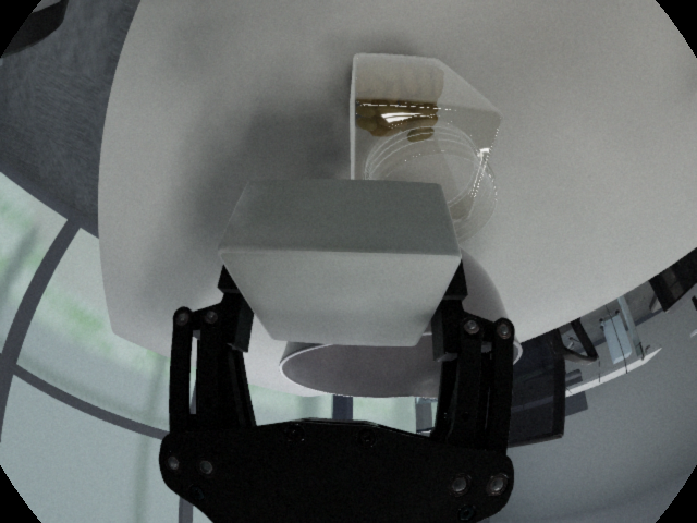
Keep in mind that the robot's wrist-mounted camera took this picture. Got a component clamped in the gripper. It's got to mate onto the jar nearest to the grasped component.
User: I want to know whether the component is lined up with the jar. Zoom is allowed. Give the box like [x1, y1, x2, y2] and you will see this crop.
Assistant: [170, 0, 570, 400]
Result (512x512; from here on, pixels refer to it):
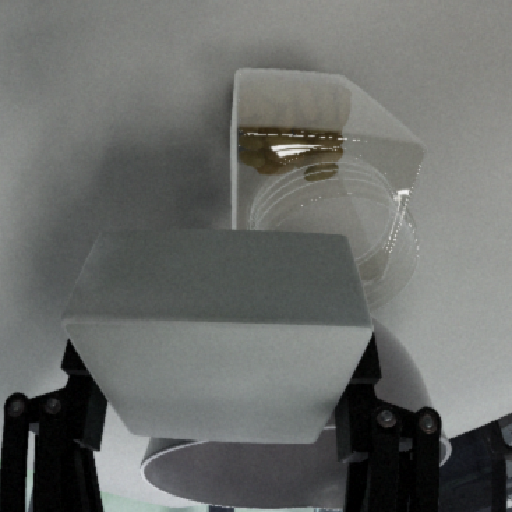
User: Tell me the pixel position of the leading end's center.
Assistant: (224,314)
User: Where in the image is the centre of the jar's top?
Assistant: (339,268)
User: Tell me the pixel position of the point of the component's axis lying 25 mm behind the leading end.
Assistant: (217,397)
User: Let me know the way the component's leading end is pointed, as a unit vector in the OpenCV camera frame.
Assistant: [0.05, -0.80, 0.60]
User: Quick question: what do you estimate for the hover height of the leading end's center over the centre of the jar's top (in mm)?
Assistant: 5.1 mm
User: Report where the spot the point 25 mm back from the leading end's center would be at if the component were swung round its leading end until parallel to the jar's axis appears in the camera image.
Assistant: (220,397)
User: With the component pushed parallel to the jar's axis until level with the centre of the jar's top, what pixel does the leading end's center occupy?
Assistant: (224,301)
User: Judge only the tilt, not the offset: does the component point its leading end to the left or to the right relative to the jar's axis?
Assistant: right
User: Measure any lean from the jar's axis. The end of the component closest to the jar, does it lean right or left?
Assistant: It leans right.
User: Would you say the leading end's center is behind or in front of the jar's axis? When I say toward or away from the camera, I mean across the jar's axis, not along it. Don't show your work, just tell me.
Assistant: behind
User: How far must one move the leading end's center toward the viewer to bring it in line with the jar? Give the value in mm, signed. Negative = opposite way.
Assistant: 8.2
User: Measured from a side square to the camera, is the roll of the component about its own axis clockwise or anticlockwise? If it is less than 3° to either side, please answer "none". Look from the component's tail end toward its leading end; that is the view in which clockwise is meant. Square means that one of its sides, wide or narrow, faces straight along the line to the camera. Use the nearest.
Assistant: anticlockwise
